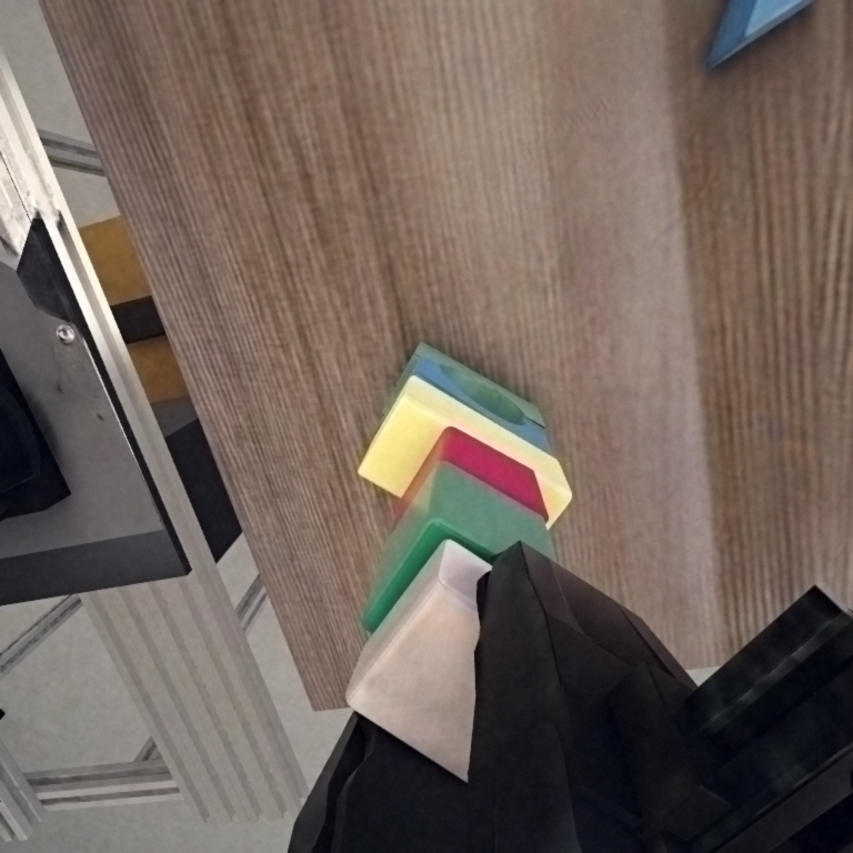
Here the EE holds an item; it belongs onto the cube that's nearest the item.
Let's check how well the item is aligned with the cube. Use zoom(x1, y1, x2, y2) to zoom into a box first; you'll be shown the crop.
zoom(160, 400, 550, 790)
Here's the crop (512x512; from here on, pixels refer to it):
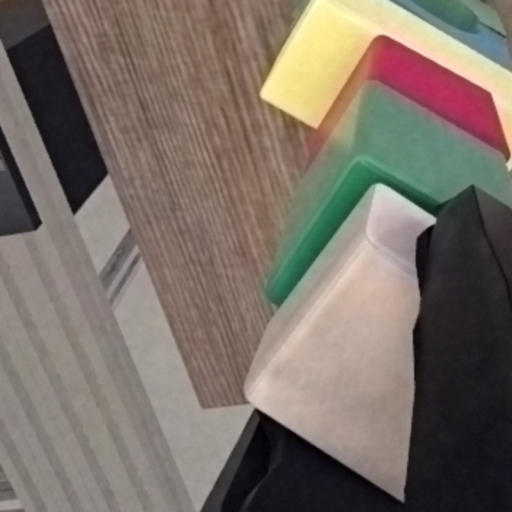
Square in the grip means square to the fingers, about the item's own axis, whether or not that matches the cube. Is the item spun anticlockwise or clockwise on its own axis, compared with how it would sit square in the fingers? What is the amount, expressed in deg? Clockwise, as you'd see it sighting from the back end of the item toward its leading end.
Anticlockwise, 1 deg
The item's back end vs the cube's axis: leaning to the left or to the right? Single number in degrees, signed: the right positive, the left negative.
-4
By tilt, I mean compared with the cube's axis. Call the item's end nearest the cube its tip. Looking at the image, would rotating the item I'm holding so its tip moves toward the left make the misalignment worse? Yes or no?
No
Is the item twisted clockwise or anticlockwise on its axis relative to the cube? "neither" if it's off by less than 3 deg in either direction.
neither
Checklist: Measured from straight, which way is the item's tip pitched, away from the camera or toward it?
The tip is pitched 4° away from the camera.
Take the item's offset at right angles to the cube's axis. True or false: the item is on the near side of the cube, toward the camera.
False
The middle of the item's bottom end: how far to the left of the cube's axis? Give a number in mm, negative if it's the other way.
-2.3
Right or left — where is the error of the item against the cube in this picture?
Right
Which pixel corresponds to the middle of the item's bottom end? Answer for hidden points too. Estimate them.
[410, 310]
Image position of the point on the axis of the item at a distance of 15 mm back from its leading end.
[402, 391]
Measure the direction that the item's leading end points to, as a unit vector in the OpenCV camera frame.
[0.15, -0.26, 0.95]
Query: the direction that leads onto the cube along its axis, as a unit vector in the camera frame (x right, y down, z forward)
[0.09, -0.32, 0.94]
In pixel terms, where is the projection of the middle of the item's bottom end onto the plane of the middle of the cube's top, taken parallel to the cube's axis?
[410, 295]
